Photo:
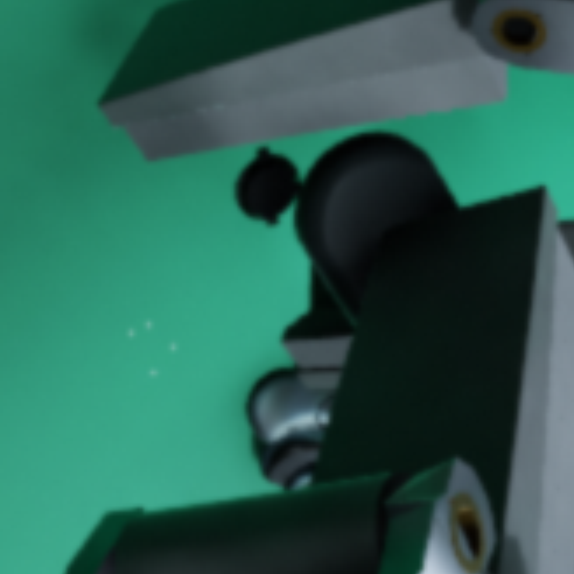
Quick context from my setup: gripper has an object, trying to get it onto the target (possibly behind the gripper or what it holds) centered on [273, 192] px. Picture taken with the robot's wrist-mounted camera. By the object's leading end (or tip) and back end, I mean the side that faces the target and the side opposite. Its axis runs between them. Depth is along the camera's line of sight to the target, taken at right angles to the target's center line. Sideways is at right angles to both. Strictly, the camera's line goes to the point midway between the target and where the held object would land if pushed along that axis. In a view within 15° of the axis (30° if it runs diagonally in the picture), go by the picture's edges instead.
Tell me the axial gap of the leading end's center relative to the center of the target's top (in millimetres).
34.8 mm
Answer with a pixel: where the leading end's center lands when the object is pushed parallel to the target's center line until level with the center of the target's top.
[296, 177]
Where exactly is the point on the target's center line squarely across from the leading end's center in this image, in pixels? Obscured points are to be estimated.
[379, 287]
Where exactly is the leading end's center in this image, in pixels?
[405, 269]
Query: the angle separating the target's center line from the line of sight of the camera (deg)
35°
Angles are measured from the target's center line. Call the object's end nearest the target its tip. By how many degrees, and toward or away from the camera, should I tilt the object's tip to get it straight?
5 degrees, toward the camera.
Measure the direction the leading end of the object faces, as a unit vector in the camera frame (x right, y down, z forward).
[-0.49, -0.38, 0.78]
